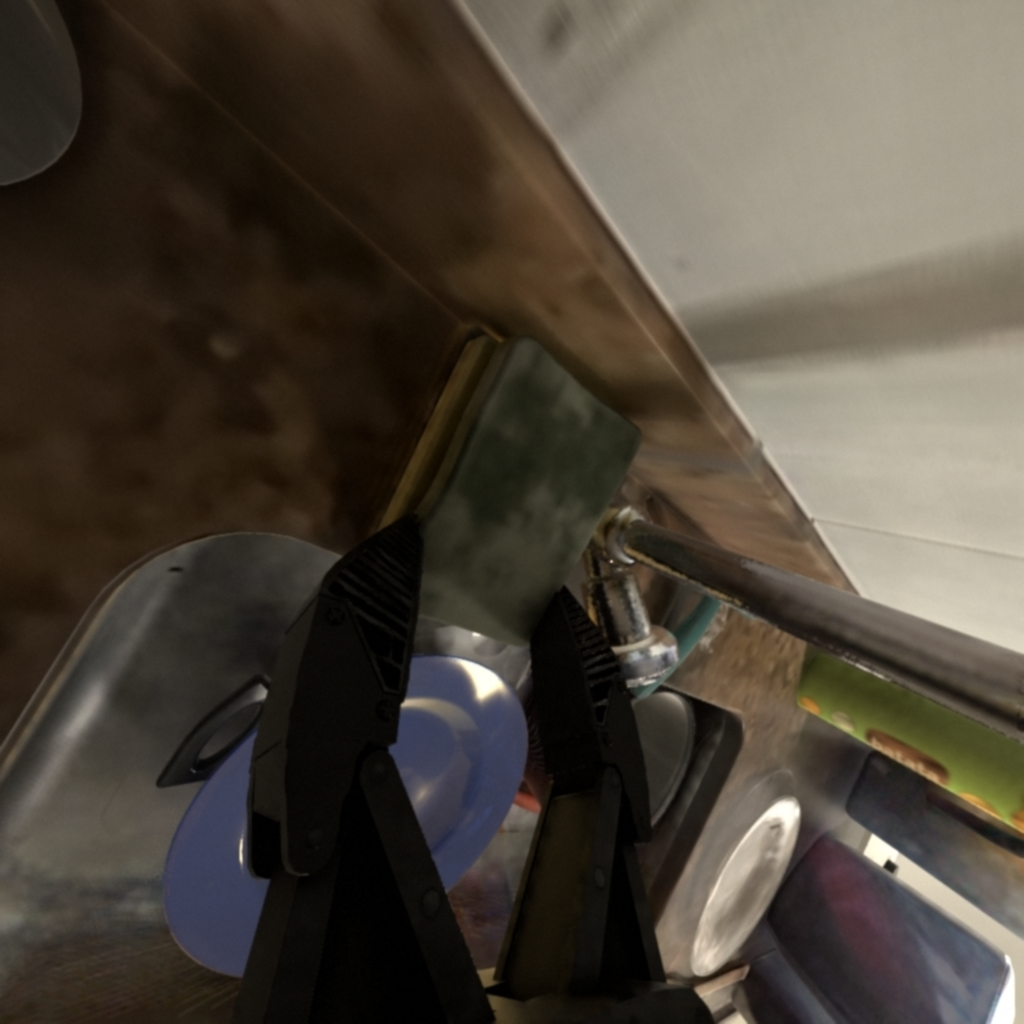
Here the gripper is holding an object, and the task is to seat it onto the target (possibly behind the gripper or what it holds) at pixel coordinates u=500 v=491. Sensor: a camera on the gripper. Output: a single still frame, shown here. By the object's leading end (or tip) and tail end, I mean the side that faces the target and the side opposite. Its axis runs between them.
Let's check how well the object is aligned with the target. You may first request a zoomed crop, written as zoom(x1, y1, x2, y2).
zoom(160, 100, 700, 640)
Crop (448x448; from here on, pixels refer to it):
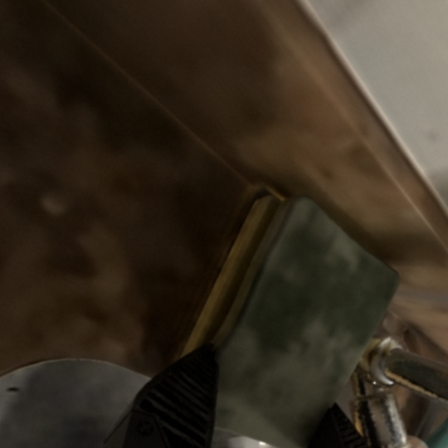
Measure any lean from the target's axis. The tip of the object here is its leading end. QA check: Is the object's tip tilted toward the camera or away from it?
The tip is tilted 3° away from the camera.
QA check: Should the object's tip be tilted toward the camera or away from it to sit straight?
The tip should be tilted 3° toward the camera.
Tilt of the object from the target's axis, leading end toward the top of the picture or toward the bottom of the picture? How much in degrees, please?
6° up
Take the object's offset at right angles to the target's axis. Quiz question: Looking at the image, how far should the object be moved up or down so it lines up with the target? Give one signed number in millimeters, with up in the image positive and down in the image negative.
+2.6 mm
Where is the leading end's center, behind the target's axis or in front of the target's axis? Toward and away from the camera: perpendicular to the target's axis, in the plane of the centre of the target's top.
In front
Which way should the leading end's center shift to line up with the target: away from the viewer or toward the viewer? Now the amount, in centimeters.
0.27 cm away
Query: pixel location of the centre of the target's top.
(282, 324)
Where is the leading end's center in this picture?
(287, 331)
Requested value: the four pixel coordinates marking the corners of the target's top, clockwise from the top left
(269, 191), (368, 269), (293, 431), (172, 396)
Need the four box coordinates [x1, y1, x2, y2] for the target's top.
[172, 191, 368, 431]
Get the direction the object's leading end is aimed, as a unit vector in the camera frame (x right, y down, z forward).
[-0.43, -0.29, 0.86]
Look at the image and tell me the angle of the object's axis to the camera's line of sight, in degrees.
29
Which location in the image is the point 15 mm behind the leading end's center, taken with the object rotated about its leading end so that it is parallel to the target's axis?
(302, 337)
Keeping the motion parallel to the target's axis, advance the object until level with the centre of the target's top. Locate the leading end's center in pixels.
(277, 327)
